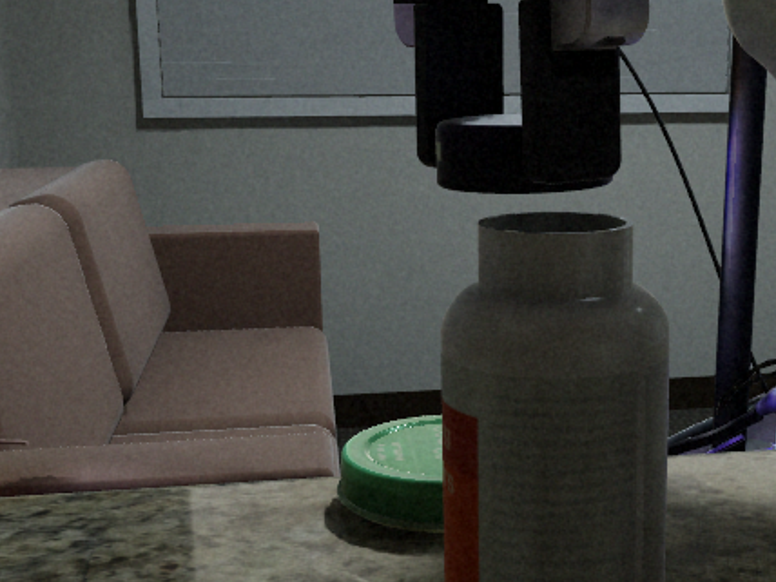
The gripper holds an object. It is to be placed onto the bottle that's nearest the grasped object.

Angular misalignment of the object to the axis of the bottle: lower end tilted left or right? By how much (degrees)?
right, 1 degree
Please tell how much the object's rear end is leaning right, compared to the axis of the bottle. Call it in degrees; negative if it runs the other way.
-1
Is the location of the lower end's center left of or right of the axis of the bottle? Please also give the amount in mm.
left, 6.8 mm
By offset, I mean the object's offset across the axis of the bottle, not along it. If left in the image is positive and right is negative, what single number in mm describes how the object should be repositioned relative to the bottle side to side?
-6.8 mm
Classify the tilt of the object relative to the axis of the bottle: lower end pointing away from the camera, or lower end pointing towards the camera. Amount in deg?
away, 1 degree
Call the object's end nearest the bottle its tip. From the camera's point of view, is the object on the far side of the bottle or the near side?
The far side
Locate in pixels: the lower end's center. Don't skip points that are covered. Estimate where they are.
(525, 182)
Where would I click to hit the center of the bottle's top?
(555, 222)
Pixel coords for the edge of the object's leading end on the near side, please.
(523, 194)
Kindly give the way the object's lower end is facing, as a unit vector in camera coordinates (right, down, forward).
[0.02, 0.98, 0.21]
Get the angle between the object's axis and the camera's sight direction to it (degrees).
83 degrees
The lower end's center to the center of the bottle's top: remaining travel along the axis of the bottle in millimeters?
7.0 mm
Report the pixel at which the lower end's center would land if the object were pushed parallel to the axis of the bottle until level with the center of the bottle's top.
(525, 213)
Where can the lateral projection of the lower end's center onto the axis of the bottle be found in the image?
(555, 190)
